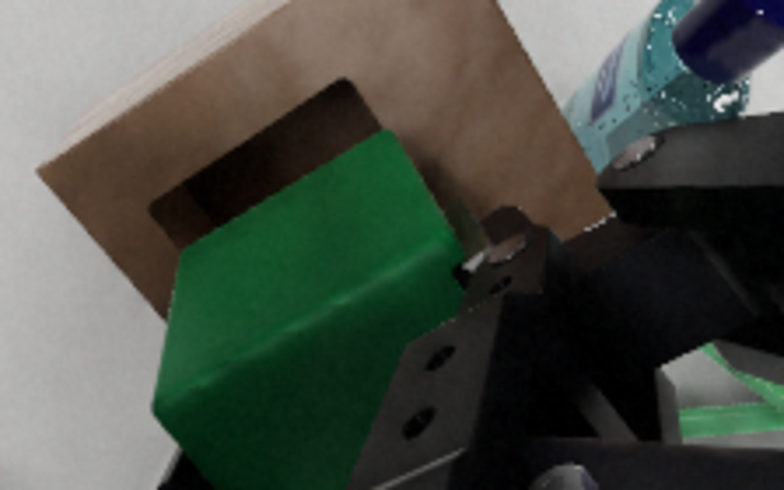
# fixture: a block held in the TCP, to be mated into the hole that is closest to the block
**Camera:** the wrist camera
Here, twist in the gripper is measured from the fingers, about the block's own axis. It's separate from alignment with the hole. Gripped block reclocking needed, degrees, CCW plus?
+7°
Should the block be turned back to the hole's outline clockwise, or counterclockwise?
counterclockwise
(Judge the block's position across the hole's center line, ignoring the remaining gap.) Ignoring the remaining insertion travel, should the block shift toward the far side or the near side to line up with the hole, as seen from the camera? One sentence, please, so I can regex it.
It should shift toward the near side.
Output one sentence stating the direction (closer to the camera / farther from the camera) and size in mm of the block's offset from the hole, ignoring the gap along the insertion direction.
The block is 8.3 mm farther from the camera.
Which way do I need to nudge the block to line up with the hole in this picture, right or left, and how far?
Left, 5.1 mm
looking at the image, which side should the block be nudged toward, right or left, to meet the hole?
left
